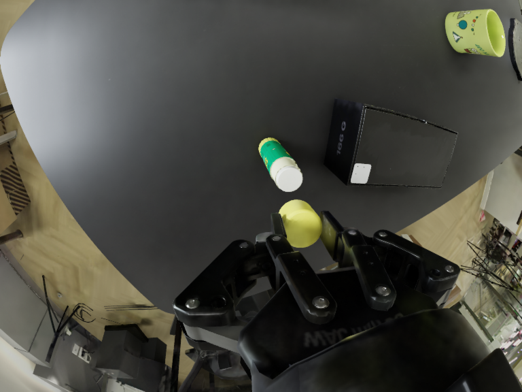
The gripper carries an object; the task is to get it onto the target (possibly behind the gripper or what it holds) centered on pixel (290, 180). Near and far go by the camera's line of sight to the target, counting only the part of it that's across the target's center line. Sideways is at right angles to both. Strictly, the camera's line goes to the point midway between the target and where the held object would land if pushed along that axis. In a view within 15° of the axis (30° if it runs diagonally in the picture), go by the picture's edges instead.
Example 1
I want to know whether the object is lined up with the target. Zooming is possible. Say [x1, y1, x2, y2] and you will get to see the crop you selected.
[220, 120, 350, 250]
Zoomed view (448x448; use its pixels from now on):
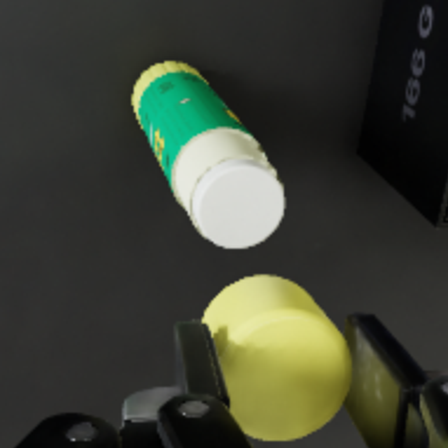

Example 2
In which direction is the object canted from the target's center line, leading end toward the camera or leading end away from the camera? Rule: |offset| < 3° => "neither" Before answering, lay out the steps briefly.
Leading end at (261, 335)
20 mm back along its center line: (276, 364)
If it were straight, that would be at (285, 383)
The difference has a component of 18.8 px toward the camera
At about 3.38 px/mm, that's 18.8 / 3.38 = 5.6 mm
Its tail end leans asin(5.6 / 20) = 16° that way, so its leading end points away from the camera
Final answer: Away

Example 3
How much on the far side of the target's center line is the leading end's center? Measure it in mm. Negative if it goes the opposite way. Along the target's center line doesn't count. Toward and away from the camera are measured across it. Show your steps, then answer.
Leading end at (261, 335), target at (241, 208)
Gap along the axis ≈ 32.2 mm
Pushed straight on, it lands at (229, 273)
Its miss has a component of 50.3 px away from the camera
Scale that way ≈ 3.14 px/mm
Offset = 50.3 / 3.14 = 16.0 mm
Final answer: 16.0
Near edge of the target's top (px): (221, 172)
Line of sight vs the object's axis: 21°
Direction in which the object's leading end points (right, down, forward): [-0.03, -0.23, 0.97]
